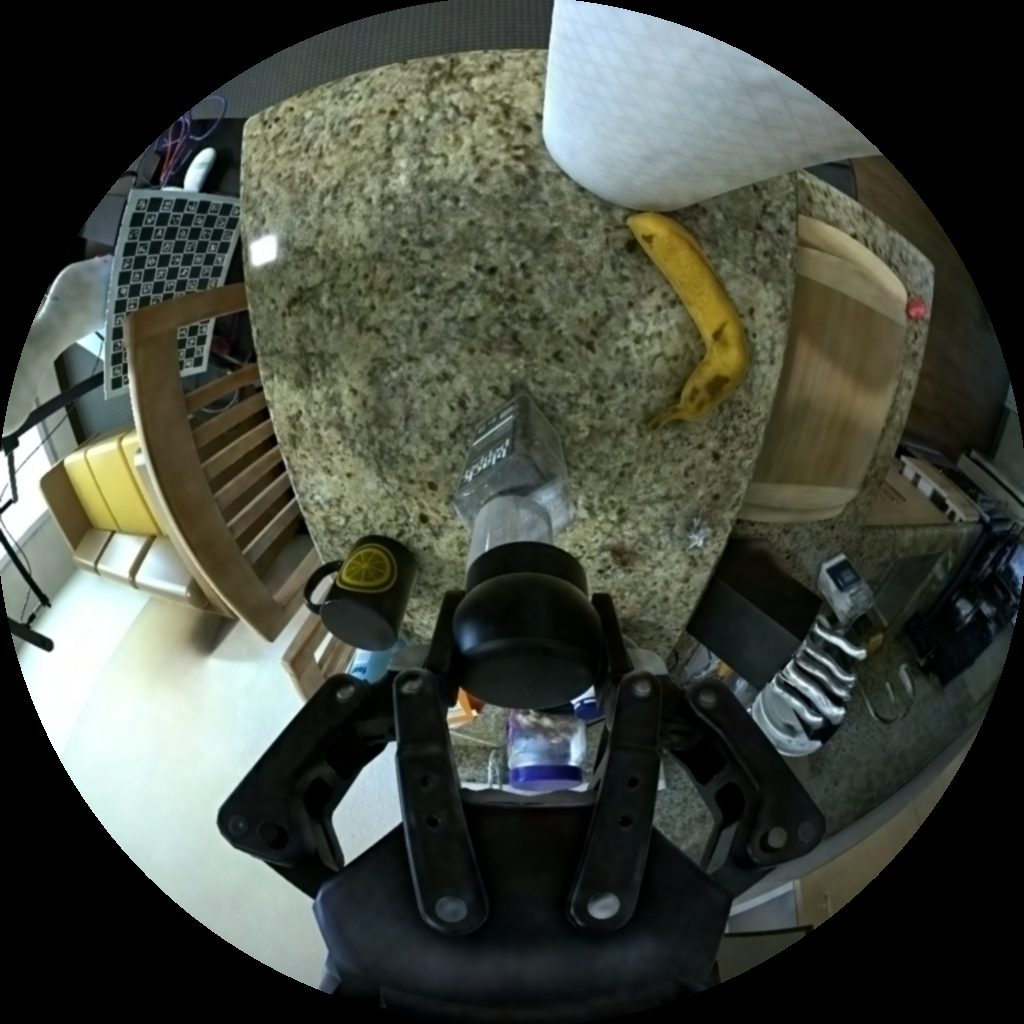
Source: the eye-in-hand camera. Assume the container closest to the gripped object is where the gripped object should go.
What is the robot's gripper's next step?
Shift the gripped object 7 mm left and 15 mm away from the camera. Then slide it straight on.
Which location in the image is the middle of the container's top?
[510, 583]
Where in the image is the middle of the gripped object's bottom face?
[526, 587]
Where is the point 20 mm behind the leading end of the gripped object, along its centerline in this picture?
[525, 628]
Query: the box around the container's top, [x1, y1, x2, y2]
[464, 549, 557, 612]
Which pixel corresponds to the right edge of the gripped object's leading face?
[586, 588]
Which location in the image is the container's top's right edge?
[557, 584]
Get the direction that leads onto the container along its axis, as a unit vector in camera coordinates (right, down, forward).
[0.03, -0.58, 0.81]
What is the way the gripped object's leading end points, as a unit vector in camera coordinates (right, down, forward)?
[0.04, -0.57, 0.82]
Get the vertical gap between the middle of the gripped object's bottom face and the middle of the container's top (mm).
15 mm
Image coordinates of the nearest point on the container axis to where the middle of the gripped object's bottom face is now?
[509, 610]
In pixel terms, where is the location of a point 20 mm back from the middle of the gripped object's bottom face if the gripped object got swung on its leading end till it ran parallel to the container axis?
[526, 628]
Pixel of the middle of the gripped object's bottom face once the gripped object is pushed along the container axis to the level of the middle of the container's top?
[526, 560]
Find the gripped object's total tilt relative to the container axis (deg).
0.6 degrees
